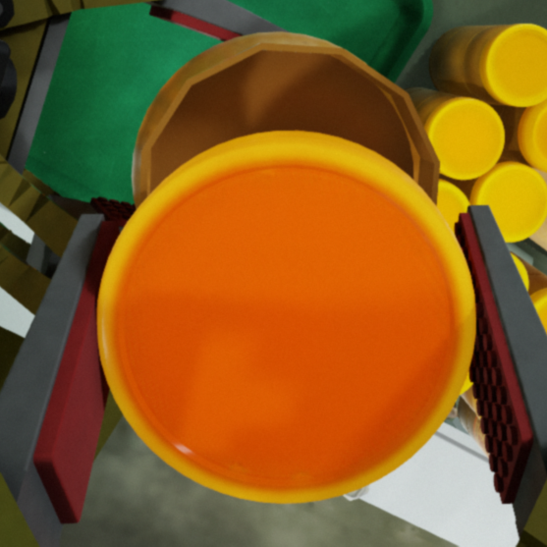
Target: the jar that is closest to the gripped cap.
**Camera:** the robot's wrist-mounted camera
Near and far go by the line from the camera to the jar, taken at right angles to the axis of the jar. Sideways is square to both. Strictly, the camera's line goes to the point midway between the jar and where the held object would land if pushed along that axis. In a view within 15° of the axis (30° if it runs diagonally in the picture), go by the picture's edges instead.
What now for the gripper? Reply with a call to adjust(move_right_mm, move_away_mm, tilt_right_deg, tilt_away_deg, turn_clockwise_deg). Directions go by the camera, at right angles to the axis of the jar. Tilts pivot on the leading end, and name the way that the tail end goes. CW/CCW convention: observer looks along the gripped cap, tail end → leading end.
adjust(11.8, -18.8, 8, 5, 0)
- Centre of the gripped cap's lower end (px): [290, 305]
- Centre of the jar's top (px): [295, 195]
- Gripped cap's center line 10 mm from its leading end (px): [288, 322]
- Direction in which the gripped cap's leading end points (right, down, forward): [-0.04, -0.14, 0.99]
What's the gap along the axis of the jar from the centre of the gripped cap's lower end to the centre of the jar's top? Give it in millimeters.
Hard to tell when looking along the axis: probably 2 to 19 mm. A side view would help.
